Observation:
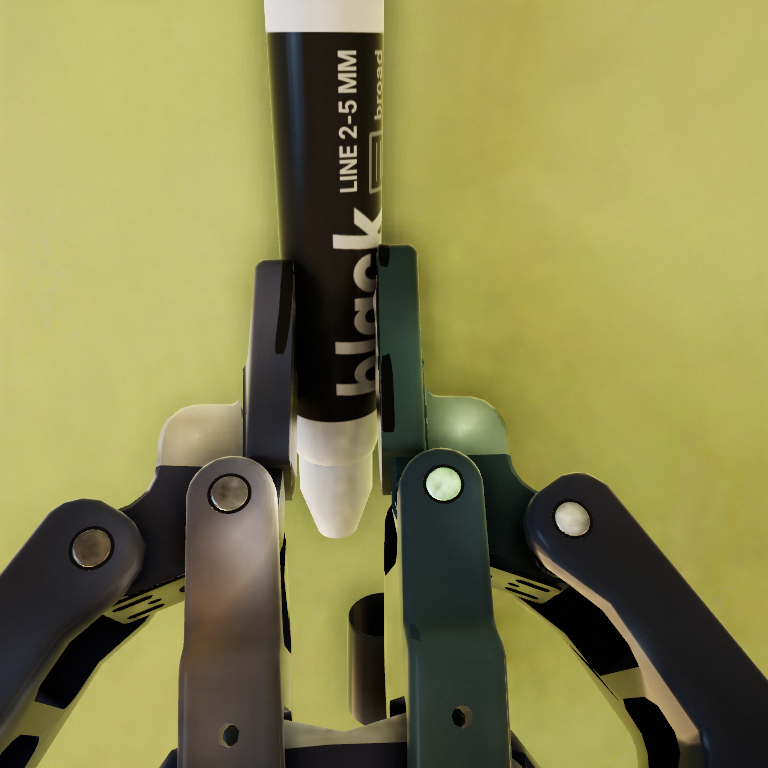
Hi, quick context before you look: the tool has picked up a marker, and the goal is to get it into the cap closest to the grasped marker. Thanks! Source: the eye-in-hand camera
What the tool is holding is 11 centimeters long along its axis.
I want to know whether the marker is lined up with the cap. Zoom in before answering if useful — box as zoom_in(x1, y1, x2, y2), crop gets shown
zoom_in(120, 298, 590, 768)
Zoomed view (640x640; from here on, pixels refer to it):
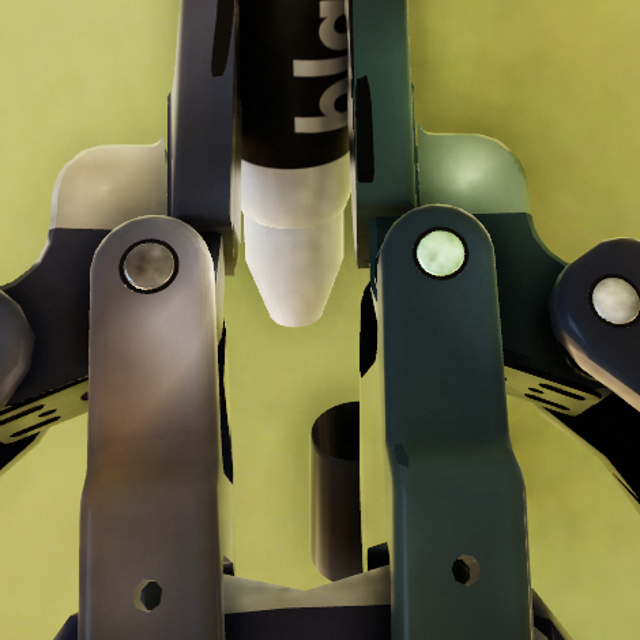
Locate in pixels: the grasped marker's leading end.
(296, 311)
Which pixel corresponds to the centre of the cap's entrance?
(357, 431)
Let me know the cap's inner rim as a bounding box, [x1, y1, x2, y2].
[311, 402, 403, 461]
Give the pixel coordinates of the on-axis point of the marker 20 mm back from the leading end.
(293, 194)
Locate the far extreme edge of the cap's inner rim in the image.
(354, 402)
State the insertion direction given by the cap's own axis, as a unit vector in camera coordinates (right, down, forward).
[0.06, 0.93, 0.36]
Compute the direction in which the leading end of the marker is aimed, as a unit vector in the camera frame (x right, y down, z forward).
[-0.01, 0.91, 0.41]
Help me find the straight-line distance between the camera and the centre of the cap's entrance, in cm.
17.2 cm
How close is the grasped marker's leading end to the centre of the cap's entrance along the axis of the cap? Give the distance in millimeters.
22.9 mm
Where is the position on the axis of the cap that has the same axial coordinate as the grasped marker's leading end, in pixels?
(348, 306)
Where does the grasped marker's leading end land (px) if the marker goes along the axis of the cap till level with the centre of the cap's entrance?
(308, 435)
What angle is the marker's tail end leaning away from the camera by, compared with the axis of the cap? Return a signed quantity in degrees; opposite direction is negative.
-4
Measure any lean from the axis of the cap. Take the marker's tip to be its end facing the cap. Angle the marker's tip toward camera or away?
toward
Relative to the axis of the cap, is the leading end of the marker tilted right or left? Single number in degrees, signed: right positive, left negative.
-4
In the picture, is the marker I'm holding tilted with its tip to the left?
Yes
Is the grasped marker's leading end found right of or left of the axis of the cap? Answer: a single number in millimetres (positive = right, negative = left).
-7.9
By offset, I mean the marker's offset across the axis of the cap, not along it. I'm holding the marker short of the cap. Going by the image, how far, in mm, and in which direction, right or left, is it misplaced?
7.9 mm, left
